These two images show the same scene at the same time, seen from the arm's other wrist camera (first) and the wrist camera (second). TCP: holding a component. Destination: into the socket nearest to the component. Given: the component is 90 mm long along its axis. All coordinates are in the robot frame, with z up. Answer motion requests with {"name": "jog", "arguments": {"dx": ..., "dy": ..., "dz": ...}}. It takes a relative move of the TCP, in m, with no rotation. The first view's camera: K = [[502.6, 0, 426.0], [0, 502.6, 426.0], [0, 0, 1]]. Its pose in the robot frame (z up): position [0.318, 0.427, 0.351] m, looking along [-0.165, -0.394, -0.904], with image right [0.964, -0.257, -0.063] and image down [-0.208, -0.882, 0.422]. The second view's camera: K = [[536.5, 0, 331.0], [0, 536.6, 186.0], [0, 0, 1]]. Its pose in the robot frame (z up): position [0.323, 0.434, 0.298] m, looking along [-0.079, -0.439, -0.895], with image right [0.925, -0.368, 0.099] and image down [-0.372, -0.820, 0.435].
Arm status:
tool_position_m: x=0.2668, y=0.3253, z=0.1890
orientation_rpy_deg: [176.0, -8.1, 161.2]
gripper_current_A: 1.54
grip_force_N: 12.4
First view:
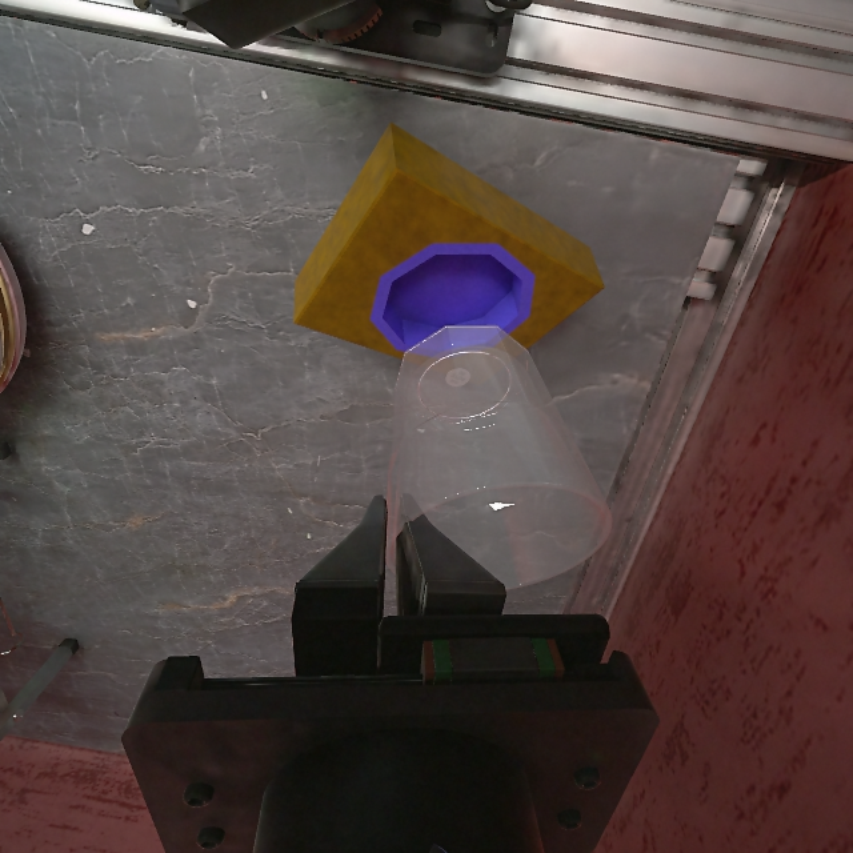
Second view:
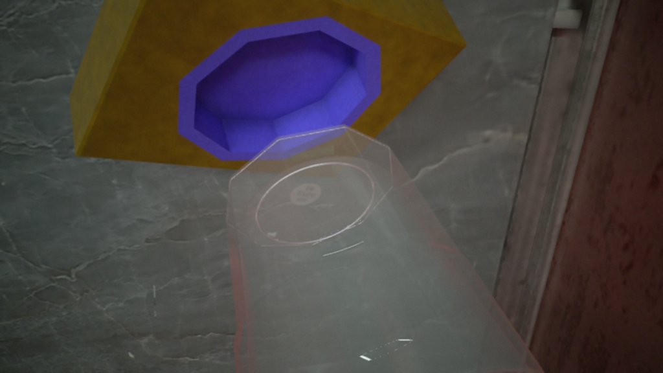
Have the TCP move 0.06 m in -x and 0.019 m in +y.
{"name": "jog", "arguments": {"dx": -0.0600, "dy": 0.0190, "dz": 0.0000}}

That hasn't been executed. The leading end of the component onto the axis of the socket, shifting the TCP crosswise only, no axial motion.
{"name": "jog", "arguments": {"dx": 0.0015, "dy": 0.0033, "dz": 0.0024}}
